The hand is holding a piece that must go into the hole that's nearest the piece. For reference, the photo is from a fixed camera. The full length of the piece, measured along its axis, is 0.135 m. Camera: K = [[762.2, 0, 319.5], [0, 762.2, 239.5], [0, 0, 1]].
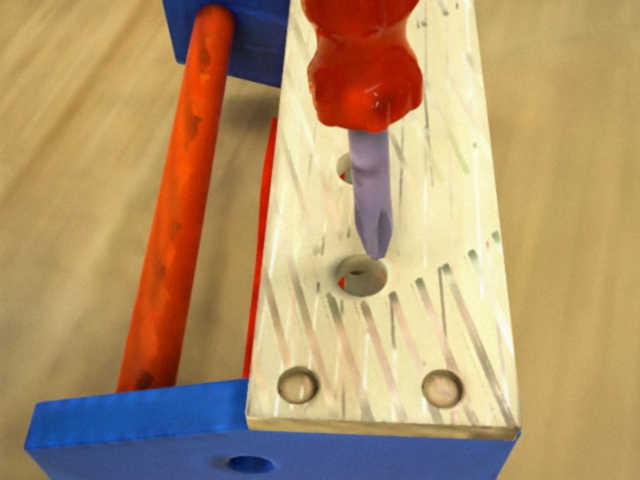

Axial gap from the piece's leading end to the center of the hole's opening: 9 mm
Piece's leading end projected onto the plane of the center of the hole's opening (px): (374, 274)
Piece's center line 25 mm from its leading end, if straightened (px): (381, 198)
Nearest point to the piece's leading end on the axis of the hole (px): (363, 255)
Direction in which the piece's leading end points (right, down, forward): [0.10, 0.65, 0.75]
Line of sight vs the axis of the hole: 33.0 degrees

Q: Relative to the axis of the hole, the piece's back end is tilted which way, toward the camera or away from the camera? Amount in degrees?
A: 4.7 degrees away

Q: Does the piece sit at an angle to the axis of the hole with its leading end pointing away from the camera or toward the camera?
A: Toward
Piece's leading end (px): (376, 255)
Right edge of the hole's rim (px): (387, 276)
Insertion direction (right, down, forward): [0.01, 0.58, 0.81]
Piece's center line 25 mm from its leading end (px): (371, 192)
